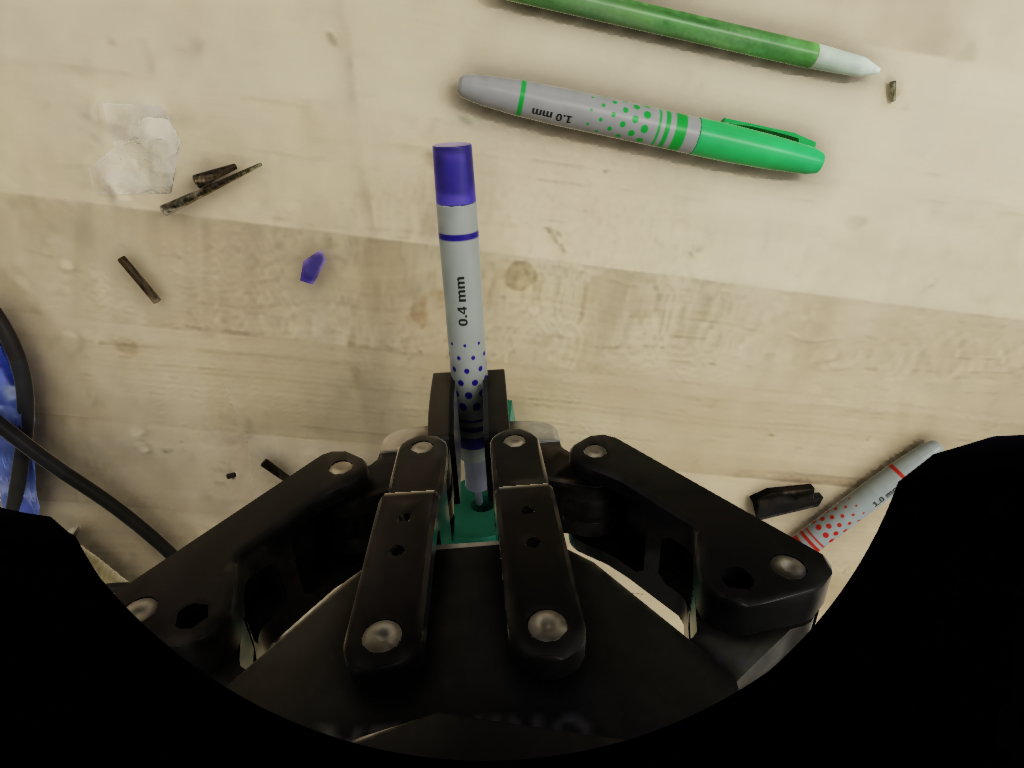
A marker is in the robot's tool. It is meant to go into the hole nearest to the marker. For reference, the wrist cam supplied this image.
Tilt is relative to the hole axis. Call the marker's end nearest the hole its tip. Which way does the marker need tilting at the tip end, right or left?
Right
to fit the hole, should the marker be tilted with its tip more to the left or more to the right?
right
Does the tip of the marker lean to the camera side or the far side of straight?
It leans to the far side, by 3°.
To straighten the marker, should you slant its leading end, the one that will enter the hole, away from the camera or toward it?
toward
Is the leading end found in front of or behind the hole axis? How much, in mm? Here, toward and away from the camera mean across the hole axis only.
0.0 mm
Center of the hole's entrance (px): [483, 503]
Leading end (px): [479, 504]
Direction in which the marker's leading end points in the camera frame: [0.03, 0.88, 0.47]
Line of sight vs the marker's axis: 51°
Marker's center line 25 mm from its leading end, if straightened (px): [465, 441]
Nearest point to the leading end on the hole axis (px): [483, 503]
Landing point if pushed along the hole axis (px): [479, 504]
